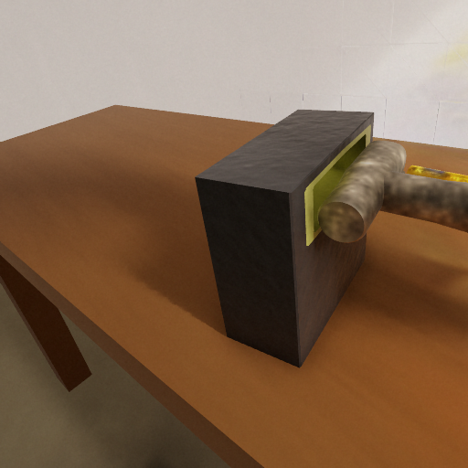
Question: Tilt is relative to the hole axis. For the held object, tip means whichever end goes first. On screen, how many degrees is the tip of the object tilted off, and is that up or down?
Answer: 3°, up

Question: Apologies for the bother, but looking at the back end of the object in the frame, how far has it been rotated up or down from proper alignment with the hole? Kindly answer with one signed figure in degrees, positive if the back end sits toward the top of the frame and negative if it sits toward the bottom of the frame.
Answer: -3°

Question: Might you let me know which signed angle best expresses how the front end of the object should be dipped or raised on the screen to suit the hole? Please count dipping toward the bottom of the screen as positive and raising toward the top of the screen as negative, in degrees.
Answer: +3°

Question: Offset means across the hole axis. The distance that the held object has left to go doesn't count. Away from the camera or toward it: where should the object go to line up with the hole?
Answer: Away from it

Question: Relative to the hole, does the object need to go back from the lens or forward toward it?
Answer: Back from the lens, 3 mm.

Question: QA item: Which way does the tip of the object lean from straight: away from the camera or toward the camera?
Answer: The tip leans 3° toward the camera.

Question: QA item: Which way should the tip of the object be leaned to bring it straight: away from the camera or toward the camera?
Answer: The tip should be leaned 3° away from the camera.

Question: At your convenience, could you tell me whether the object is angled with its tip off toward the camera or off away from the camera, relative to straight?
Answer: Toward

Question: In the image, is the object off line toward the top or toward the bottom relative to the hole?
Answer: Toward the bottom
